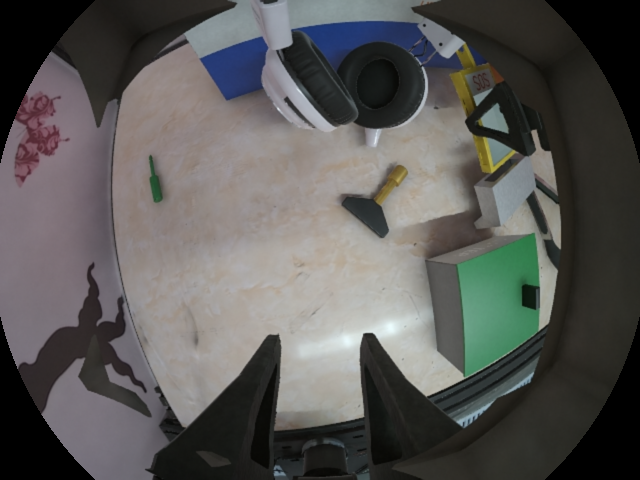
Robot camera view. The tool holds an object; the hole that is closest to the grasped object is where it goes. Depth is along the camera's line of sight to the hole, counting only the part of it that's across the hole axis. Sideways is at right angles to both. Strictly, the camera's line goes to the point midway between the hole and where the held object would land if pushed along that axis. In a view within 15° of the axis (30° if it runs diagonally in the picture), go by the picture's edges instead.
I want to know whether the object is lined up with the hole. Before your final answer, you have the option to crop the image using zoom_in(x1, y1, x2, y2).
zoom_in(400, 30, 590, 220)
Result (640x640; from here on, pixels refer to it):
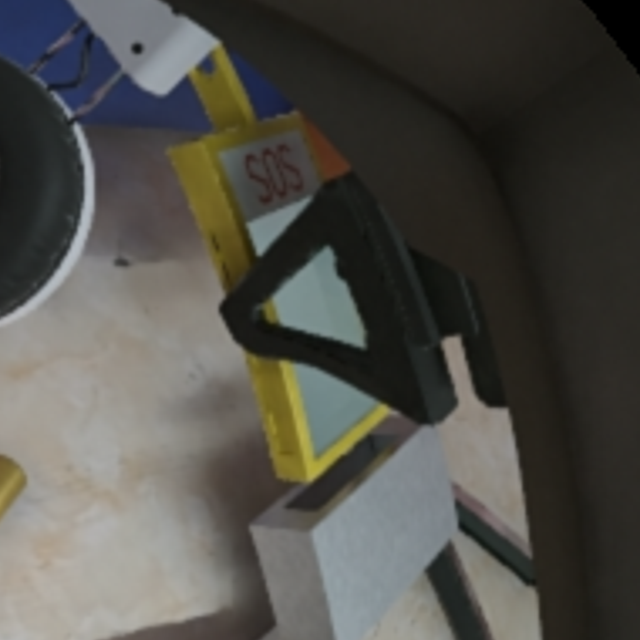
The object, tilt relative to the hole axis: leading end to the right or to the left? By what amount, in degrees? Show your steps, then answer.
Leading end at x=337, y=443
50 mm back along its center line: x=305, y=315
If it were straight, that would be at x=293, y=316
The difference has a component of 11.6 px to the right
At about 2.52 px/mm, that's 11.6 / 2.52 = 4.6 mm
Its back end leans asin(4.6 / 50) = 5° that way, so its leading end points to the left
=> left, 5°
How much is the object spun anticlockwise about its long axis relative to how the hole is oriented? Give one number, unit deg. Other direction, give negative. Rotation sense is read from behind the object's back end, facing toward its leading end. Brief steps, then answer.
Across its leading end, its midline runs from x=320, y=441 to x=354, y=446
Matched to the hole, that would run from x=320, y=441 to x=353, y=446
So it's rolled about 1° anticlockwise
=> 1
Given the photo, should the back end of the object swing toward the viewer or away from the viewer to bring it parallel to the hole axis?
away
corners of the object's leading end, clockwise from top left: x=275, y=478, x=358, y=409, x=390, y=413, x=310, y=484
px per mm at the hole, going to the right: 2.4
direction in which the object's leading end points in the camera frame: [0.49, 0.77, 0.41]
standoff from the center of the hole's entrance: 9.5 mm
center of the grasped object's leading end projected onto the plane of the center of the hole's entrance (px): x=343, y=467
